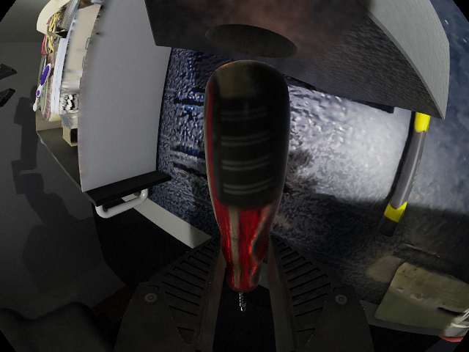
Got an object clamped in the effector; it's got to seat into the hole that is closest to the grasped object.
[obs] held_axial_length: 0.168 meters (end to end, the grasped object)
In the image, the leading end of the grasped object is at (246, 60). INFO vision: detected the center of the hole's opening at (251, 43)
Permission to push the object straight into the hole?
Not yet. Swing the object's tail end 11 degrees left and 5 degrees to the near side, pivoting on its leading end. Then slide it straight in.
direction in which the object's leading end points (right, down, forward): [-0.02, -0.91, -0.42]
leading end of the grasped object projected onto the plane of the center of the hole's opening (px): (250, 43)
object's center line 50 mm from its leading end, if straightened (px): (222, 189)
